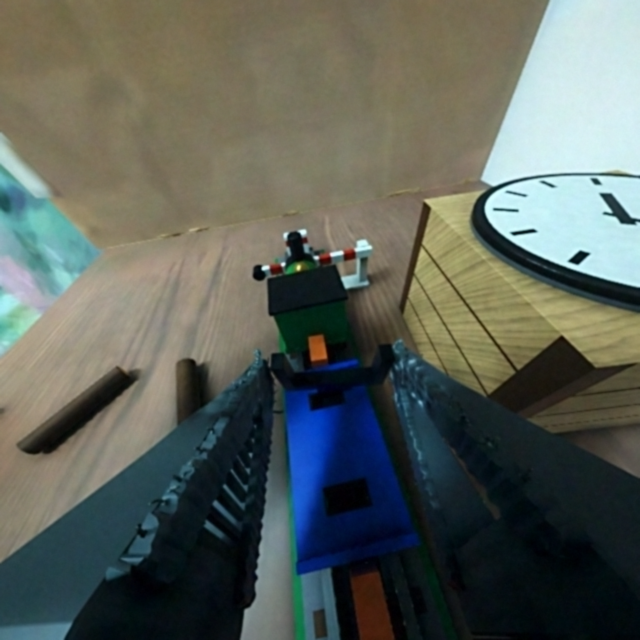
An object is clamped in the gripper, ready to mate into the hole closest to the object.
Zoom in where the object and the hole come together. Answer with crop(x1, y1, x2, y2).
crop(270, 310, 390, 430)
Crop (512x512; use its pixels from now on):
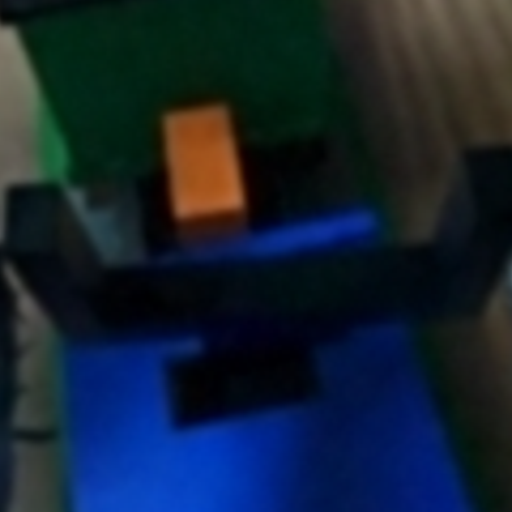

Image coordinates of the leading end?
x=273, y=324

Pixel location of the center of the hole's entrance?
x=240, y=378

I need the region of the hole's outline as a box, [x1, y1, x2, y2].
[168, 333, 315, 424]

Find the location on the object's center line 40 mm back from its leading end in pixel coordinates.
x=262, y=209

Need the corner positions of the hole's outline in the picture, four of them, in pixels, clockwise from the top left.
x=168, y=363, x=300, y=333, x=315, y=393, x=178, y=424

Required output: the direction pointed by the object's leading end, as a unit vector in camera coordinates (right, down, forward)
[0.08, 0.55, 0.83]

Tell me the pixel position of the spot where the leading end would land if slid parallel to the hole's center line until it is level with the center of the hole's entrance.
x=282, y=376

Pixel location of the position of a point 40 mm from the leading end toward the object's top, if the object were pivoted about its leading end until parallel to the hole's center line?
x=250, y=170

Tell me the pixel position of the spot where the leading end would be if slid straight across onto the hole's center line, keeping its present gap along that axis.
x=227, y=326

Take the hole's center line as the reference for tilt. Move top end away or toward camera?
away

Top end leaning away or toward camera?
toward

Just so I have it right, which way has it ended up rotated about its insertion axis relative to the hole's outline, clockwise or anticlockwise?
Clockwise
